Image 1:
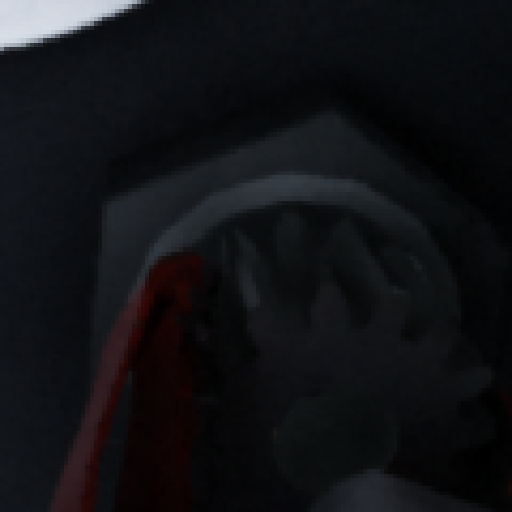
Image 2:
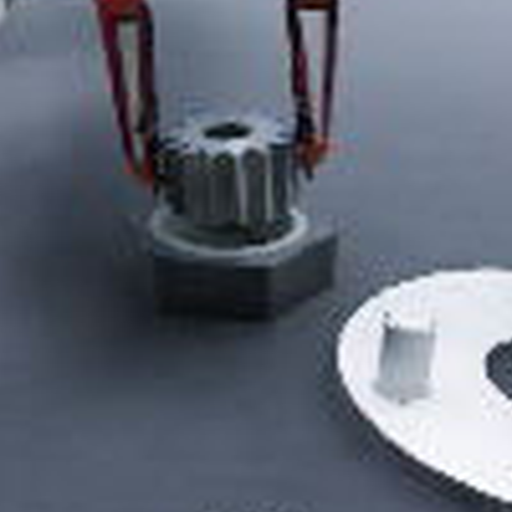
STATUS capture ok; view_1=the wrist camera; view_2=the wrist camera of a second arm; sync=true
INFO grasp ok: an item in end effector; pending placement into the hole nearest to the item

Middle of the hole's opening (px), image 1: (295, 339)
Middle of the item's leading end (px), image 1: (296, 351)
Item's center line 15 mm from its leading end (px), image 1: (318, 402)
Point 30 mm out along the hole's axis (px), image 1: (324, 436)
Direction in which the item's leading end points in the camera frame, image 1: [-0.35, -0.30, 0.89]
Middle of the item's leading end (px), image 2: (233, 200)
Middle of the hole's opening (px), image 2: (228, 221)
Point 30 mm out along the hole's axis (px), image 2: (228, 141)
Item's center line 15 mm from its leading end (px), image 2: (230, 160)
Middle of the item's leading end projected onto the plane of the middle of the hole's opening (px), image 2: (233, 223)
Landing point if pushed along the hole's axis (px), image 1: (289, 326)

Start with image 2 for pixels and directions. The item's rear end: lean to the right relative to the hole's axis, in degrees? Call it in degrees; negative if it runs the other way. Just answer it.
-4

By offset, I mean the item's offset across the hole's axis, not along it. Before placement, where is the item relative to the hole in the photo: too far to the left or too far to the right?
It's too far to the right.

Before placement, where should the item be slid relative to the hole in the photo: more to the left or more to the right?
It should be slid more to the left.

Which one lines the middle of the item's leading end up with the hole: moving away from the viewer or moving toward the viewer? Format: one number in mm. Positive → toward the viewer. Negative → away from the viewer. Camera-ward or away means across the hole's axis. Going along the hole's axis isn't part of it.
-1.4

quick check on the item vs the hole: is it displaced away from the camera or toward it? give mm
toward the camera, 1.4 mm
